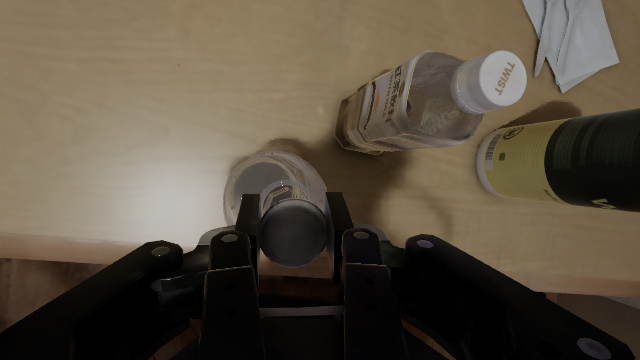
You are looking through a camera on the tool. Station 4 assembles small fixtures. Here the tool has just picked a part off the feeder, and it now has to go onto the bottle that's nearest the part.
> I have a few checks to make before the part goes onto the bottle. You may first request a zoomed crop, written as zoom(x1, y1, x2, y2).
zoom(220, 170, 350, 300)
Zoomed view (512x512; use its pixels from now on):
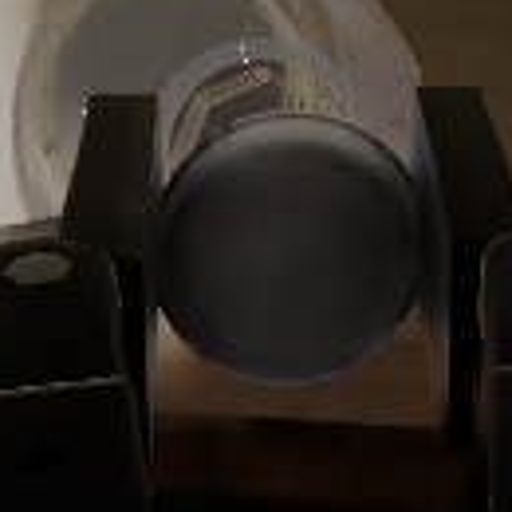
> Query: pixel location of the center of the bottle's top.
(269, 164)
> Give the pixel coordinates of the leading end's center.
(290, 241)
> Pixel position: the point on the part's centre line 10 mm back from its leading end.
(293, 255)
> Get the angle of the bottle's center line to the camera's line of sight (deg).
11
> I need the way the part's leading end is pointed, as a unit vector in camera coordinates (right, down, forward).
[-0.10, 0.00, 0.99]
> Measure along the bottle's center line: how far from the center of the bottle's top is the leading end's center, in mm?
Hard to tell from nearly end-on: about 29 to 48 mm. A look from the side would settle it.
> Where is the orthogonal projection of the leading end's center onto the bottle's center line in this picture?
(312, 197)
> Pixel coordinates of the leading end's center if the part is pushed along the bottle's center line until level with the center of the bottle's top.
(250, 201)
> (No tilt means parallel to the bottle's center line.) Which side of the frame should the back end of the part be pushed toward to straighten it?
Right
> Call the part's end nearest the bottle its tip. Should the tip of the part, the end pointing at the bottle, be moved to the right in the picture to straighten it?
No
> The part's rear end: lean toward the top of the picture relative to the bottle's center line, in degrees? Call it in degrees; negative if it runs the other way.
1
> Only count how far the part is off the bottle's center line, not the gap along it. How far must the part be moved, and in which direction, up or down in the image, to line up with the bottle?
4.7 mm up
